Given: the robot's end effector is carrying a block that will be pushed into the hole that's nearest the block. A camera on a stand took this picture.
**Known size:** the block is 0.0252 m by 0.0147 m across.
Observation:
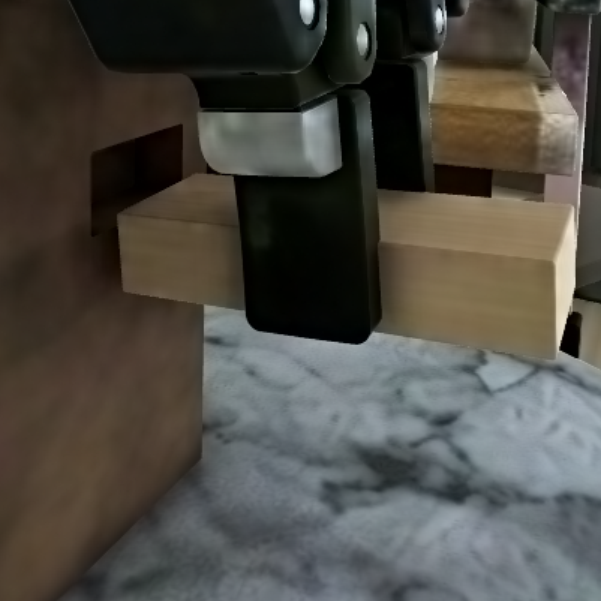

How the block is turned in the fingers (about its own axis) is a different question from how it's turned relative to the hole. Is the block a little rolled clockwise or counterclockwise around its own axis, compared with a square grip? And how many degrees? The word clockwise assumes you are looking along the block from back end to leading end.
1.0 degrees counterclockwise
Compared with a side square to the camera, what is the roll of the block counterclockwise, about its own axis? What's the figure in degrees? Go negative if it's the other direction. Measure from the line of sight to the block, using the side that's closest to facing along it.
+23.9
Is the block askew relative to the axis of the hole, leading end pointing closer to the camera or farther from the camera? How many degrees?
0.9 degrees closer
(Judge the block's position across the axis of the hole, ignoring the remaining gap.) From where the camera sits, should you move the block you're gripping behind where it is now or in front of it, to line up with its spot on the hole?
In front
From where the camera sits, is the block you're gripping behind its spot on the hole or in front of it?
Behind
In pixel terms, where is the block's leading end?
[161, 228]
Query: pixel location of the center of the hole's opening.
[140, 176]
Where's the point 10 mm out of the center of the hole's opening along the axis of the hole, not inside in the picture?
[182, 185]
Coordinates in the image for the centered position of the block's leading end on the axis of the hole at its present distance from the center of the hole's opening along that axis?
[163, 181]
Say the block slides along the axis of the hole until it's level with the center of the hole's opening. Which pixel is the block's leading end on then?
[138, 222]
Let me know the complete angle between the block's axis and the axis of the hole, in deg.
5.4
